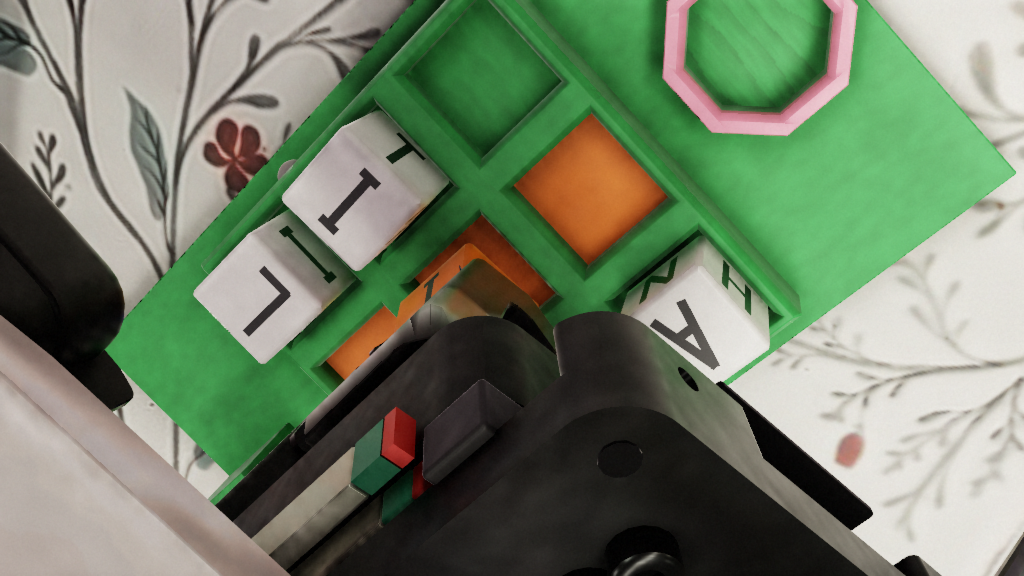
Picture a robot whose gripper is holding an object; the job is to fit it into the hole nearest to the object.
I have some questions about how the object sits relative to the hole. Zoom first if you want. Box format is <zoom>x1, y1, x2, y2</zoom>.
<zoom>300, 120, 600, 420</zoom>
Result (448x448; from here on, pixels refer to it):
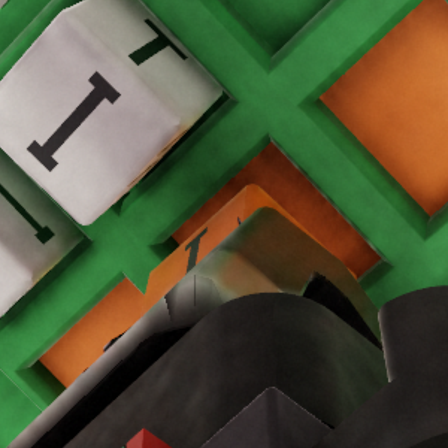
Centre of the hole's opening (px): [268, 256]
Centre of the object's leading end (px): [253, 275]
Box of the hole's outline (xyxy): [149, 135, 391, 369]
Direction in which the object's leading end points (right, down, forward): [0.01, -0.46, 0.89]
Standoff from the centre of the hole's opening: 4.3 mm
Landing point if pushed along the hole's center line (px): [261, 264]

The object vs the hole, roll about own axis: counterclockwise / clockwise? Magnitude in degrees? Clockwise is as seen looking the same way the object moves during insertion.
Clockwise, 1.2 degrees

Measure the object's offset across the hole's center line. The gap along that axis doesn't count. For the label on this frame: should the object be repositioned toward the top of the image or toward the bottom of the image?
Top

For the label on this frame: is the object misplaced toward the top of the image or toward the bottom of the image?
Bottom

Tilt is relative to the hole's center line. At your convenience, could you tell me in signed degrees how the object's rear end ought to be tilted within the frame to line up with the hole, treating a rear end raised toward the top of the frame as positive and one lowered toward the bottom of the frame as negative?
+7.5°

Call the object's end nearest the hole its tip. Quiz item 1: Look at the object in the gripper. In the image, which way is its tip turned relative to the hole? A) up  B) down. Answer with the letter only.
A
